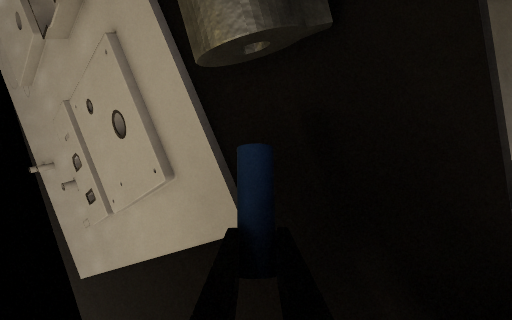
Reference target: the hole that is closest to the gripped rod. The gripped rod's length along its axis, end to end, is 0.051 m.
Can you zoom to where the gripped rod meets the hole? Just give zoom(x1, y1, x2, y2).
zoom(80, 0, 390, 310)
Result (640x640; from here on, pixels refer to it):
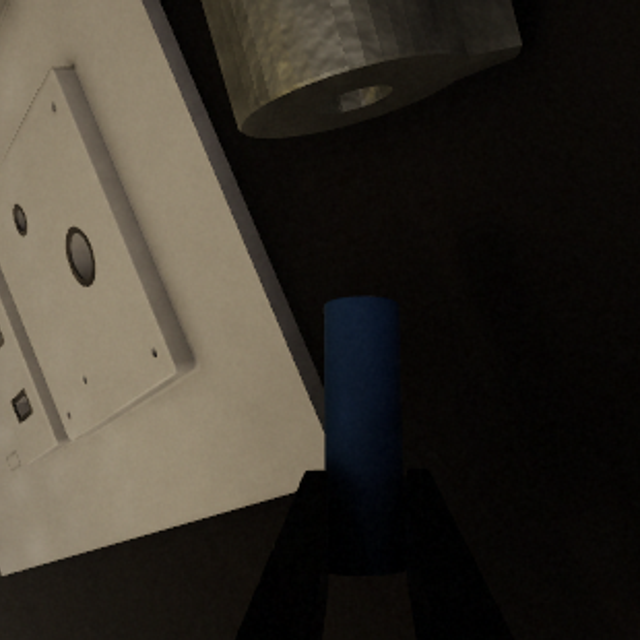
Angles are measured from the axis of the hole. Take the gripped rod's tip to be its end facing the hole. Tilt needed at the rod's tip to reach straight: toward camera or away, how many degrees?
Toward, 16.7°
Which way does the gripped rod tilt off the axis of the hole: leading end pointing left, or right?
right
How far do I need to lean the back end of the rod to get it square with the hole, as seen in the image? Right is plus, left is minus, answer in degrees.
13.7°
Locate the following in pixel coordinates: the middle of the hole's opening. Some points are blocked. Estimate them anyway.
(354, 100)
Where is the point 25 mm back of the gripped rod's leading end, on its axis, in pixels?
(363, 430)
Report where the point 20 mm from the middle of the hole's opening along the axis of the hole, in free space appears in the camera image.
(382, 203)
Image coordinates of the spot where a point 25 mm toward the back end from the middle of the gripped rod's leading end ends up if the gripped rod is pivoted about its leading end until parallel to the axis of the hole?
(395, 423)
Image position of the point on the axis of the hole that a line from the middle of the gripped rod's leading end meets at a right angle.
(405, 287)
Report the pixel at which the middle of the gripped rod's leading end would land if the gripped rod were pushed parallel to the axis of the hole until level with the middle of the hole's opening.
(309, 112)
